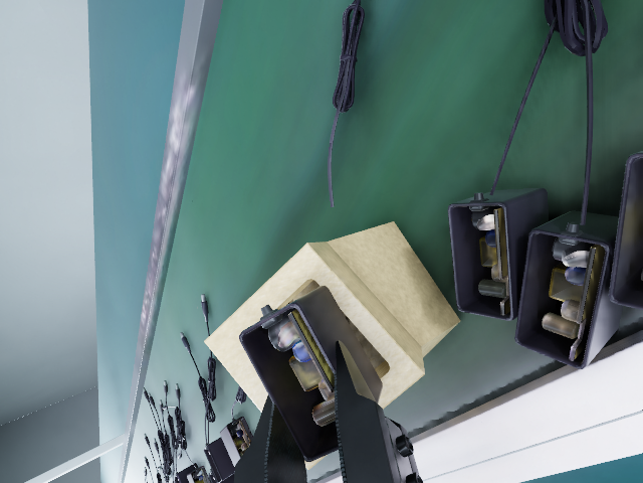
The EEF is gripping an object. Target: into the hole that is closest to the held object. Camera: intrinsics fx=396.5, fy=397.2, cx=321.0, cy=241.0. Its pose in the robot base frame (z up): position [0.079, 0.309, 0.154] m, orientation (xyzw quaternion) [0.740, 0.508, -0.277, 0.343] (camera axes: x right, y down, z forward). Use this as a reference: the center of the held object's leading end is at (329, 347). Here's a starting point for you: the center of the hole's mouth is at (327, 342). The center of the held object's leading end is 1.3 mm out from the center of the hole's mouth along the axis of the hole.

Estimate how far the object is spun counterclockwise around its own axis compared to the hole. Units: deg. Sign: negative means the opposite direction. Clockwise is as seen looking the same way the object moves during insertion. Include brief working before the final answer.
Across its leading end, its midline runs from (301, 296) to (359, 399)
Matched to the hole, that would run from (292, 303) to (369, 393)
So it's rolled about 12° clockwise
Answer: -12

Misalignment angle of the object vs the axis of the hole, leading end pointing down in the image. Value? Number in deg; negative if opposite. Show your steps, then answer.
Leading end at (329, 347)
30 mm back along its center line: (309, 372)
If it were straight, that would be at (314, 370)
The difference has a component of 2.7 px down in the image
At about 2.79 px/mm, that's 2.7 / 2.79 = 1.0 mm
Its back end leans asin(1.0 / 30) = 2° that way, so its leading end points up in the image
Answer: -2

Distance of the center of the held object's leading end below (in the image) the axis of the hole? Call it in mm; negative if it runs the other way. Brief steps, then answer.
Leading end at (329, 347), hole at (327, 342)
Gap along the axis ≈ 1.3 mm
Pushed straight in, it lands at (330, 346)
Its miss has a component of 4.0 px down in the image
Scale that way ≈ 2.3 px/mm
Offset = 4.0 / 2.3 = 1.7 mm
Answer: 1.7

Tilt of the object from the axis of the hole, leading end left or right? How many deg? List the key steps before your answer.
Leading end at (329, 347)
30 mm back along its center line: (309, 372)
If it were straight, that would be at (314, 370)
The difference has a component of 4.7 px left
At about 2.73 px/mm, that's 4.7 / 2.73 = 1.7 mm
Its back end leans asin(1.7 / 30) = 3° that way, so its leading end points right
Answer: 3° right

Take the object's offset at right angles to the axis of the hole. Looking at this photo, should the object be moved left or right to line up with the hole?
It should be moved left.

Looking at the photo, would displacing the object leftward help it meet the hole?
Yes

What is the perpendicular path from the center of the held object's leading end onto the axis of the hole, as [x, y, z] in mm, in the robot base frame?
[-2.1, -0.5, 0.5]

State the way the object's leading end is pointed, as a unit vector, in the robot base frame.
[-0.01, -0.60, -0.80]

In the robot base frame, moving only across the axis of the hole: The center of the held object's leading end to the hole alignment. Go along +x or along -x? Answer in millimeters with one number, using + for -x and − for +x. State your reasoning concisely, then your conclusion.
Move right ≈ -1.4 mm, along [0.34, 0.71, -0.61]
Move down in the image ≈ -1.8 mm, along [0.94, -0.26, 0.22]
x: -1.4 × 0.34 + -1.8 × 0.94 = -2.2 mm
Answer: 2.2

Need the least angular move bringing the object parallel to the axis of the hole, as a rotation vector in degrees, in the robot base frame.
[-4, 0, 0]

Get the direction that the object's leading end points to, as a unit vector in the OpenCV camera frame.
[0.27, -0.04, 0.96]

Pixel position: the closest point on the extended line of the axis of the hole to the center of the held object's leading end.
(326, 343)
